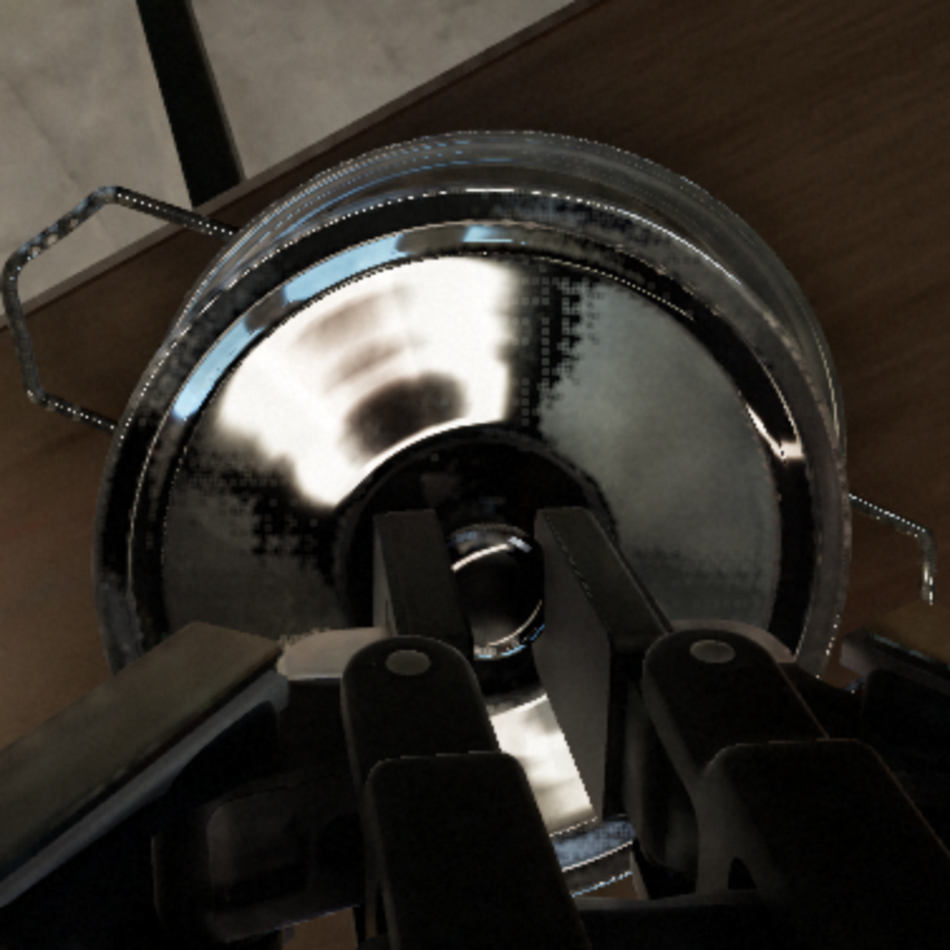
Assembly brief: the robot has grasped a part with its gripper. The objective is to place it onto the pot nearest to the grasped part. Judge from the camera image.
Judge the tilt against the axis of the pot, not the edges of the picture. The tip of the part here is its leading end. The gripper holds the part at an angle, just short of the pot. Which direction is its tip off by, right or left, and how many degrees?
Left, 7 degrees

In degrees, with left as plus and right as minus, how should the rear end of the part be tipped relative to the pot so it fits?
+7°

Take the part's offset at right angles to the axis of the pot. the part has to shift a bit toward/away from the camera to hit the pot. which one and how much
toward, 3.1 mm

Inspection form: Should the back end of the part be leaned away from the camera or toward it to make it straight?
The back end should be leaned 9° away from the camera.

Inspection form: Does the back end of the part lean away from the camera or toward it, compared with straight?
The back end leans 9° toward the camera.

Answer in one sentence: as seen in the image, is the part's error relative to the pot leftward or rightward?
Its error is leftward.
